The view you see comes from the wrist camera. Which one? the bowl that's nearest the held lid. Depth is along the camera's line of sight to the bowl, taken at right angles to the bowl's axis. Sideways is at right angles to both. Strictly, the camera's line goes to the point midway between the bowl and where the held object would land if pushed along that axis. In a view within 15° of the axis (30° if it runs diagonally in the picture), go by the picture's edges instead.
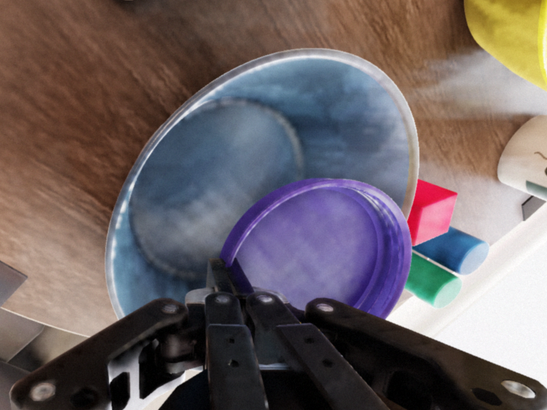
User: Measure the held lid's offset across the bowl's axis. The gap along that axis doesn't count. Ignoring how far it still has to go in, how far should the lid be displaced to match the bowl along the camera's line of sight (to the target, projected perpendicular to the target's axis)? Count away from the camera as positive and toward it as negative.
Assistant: -12.6 mm

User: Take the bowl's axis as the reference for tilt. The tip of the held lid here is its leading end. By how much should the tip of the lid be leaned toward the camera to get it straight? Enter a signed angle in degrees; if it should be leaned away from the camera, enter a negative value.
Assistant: 12°

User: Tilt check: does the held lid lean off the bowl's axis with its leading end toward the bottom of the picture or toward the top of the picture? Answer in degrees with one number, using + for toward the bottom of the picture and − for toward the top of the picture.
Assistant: 0

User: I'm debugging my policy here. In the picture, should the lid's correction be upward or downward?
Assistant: Upward

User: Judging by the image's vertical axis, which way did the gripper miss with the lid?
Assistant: Down
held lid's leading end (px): (301, 268)
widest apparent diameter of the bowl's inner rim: 350 px
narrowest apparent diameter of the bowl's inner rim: 249 px
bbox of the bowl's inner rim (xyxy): [111, 57, 408, 368]
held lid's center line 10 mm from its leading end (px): (313, 277)
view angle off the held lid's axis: 40°
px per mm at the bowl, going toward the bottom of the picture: 2.0
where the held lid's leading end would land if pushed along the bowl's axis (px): (286, 256)
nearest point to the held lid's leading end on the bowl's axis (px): (290, 254)
